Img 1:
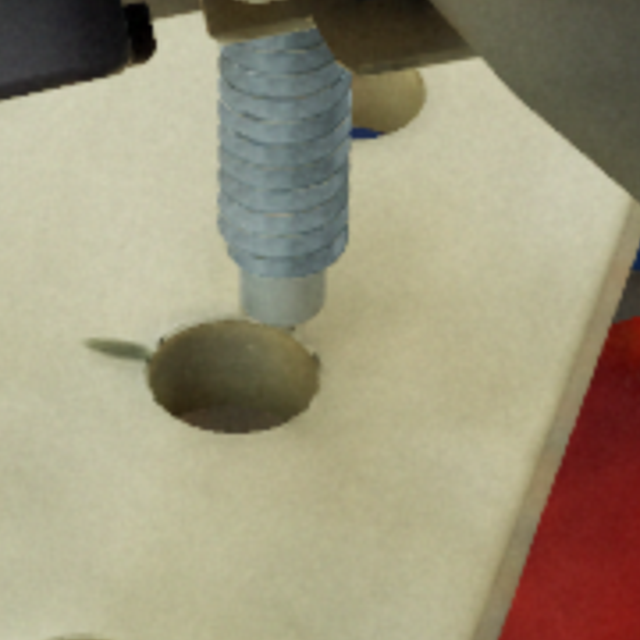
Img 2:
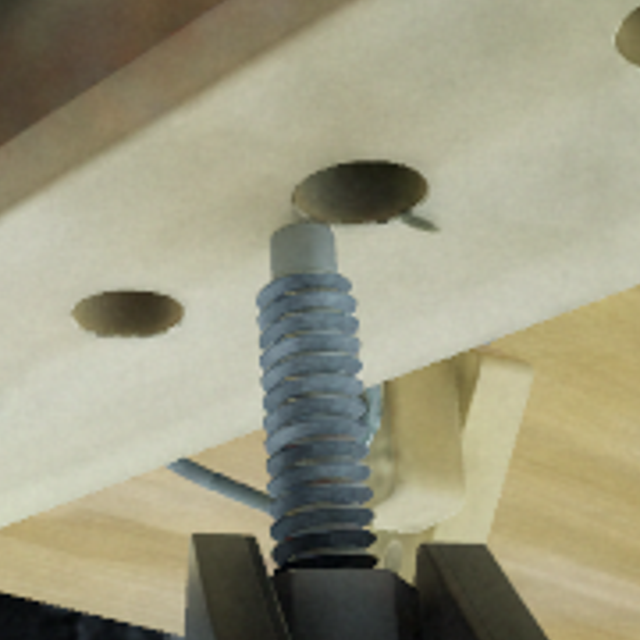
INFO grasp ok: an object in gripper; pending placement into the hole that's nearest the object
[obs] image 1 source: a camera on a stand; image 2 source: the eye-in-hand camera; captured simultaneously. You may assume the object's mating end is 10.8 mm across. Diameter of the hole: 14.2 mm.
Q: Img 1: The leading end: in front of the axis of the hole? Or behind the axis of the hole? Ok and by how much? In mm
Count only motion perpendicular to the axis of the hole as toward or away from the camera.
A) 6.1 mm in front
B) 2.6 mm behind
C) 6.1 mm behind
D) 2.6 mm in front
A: C
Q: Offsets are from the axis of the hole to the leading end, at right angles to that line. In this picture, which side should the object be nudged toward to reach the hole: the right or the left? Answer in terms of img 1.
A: It should be nudged toward the left.
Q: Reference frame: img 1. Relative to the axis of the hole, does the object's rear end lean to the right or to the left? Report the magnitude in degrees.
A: 1° left
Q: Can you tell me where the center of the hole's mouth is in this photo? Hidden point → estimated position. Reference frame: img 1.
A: [233, 374]
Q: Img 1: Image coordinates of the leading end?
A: [282, 301]
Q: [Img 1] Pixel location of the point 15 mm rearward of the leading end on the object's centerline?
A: [283, 164]
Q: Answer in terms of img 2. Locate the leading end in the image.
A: [301, 235]
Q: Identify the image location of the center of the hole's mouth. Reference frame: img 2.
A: [360, 195]
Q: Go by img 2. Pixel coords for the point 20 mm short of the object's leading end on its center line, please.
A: [313, 401]
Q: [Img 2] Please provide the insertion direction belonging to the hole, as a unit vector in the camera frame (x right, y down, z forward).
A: [0.01, -0.92, 0.38]
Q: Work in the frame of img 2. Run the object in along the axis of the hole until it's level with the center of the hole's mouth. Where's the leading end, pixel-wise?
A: [300, 211]
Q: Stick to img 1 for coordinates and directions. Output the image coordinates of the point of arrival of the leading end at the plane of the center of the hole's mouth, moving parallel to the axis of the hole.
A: [281, 327]
